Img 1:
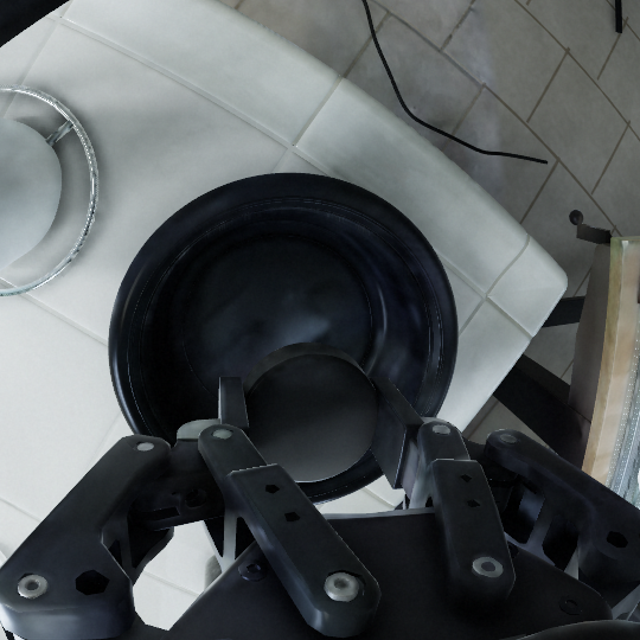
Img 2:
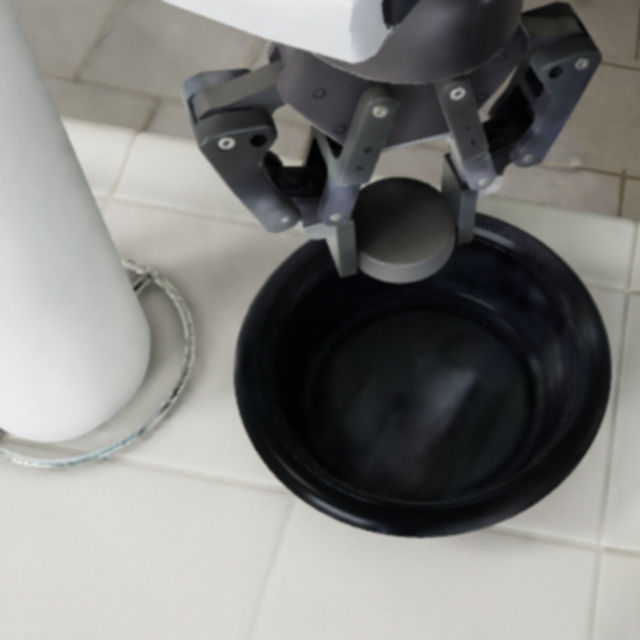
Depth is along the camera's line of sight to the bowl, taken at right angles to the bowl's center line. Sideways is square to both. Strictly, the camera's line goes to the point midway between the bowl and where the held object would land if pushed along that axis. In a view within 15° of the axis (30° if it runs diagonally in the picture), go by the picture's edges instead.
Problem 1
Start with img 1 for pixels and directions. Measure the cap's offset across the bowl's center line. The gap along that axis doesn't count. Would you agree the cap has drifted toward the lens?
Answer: Yes
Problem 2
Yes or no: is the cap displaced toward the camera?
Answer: Yes
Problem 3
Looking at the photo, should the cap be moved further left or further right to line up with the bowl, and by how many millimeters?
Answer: Further right, 1 mm
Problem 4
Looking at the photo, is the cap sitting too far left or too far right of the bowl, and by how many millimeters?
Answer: Too far left, 1 mm
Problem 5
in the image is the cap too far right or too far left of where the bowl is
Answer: too far left
